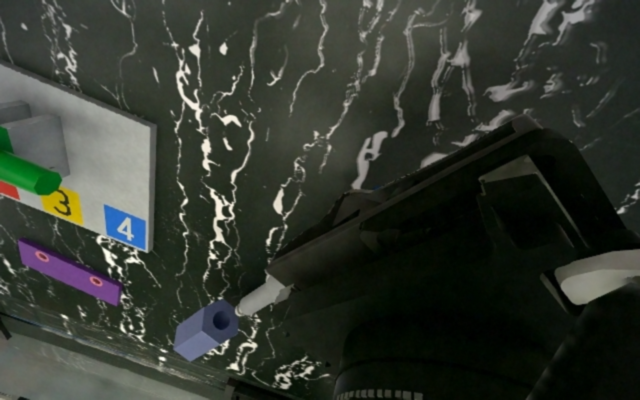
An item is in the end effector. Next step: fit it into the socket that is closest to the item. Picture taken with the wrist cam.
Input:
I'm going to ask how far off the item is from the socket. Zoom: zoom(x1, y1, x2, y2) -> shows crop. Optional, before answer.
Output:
zoom(190, 260, 290, 360)
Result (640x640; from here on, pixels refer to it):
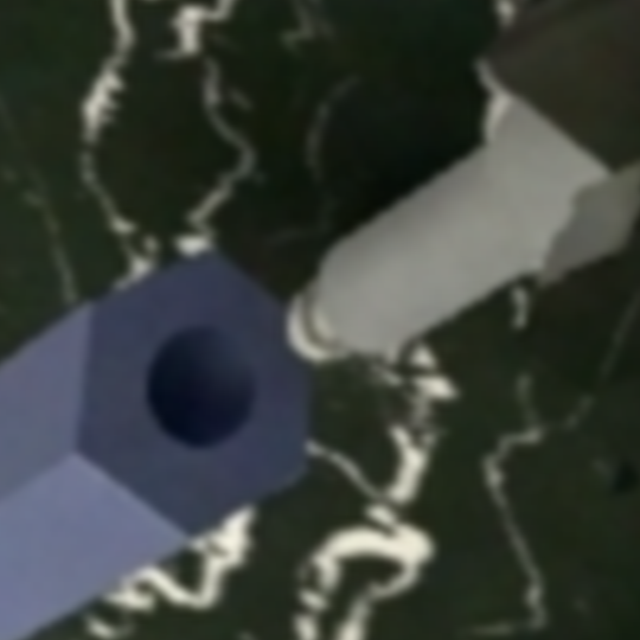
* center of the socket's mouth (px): [202, 385]
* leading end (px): [312, 329]
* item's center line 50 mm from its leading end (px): [526, 194]
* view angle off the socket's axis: 33°
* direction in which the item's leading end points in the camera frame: [-0.69, 0.54, 0.48]
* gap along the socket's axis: 17.9 mm
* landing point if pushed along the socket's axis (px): [244, 373]

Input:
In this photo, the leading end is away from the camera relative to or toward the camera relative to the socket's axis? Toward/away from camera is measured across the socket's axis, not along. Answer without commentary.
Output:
away
